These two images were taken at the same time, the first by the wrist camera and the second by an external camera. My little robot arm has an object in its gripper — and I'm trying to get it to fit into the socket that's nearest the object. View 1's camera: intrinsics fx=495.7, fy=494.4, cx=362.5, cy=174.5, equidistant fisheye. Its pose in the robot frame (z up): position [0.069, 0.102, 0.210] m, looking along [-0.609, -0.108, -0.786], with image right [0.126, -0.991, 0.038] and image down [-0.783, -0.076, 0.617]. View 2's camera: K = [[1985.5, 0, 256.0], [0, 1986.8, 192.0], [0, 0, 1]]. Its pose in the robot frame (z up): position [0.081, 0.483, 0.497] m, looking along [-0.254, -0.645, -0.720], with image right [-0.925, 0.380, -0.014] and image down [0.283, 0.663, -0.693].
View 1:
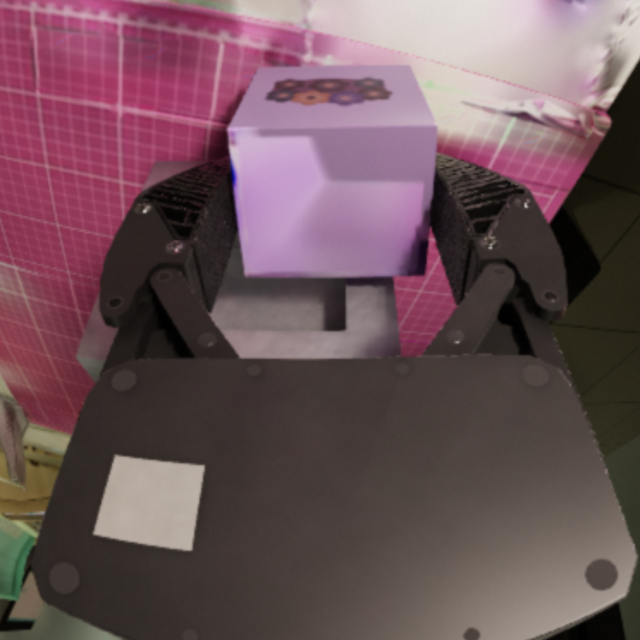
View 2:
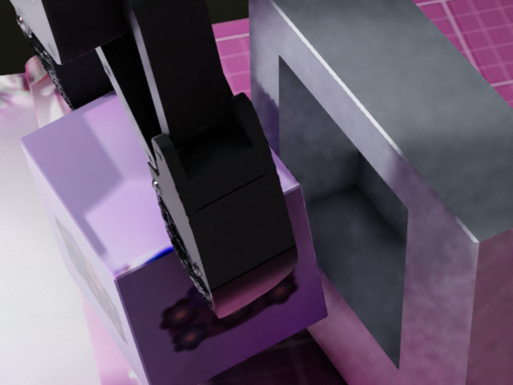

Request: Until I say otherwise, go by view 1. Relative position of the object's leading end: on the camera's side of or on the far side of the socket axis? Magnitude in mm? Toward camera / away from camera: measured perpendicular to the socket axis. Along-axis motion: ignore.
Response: far side, 7.2 mm

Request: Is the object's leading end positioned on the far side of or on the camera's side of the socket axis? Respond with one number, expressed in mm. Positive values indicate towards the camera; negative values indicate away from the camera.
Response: -7.2

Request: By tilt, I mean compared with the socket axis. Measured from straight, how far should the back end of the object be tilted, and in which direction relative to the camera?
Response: 9°, toward the camera

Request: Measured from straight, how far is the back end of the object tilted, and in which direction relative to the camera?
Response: 9°, away from the camera

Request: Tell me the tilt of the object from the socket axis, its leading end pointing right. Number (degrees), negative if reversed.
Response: -1

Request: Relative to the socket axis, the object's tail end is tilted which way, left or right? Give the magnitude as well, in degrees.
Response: right, 1°

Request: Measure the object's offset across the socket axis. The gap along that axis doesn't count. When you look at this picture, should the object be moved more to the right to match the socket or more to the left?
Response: left
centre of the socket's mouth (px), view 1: (258, 262)
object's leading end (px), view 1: (335, 228)
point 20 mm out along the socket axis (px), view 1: (252, 227)
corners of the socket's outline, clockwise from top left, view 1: (193, 207), (344, 206), (346, 330), (158, 326)
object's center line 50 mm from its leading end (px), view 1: (332, 118)
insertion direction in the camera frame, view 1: [-0.02, 0.79, 0.62]
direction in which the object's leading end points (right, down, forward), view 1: [-0.01, 0.87, 0.49]
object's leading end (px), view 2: (263, 182)
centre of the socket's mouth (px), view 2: (339, 213)
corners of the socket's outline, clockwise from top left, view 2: (278, 53), (408, 209), (399, 370), (280, 215)
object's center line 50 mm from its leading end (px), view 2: (120, 258)
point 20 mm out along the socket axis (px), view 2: (279, 237)
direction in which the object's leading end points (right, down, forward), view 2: [0.86, -0.46, 0.21]
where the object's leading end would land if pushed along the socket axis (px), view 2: (285, 173)
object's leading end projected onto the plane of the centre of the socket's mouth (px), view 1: (335, 241)
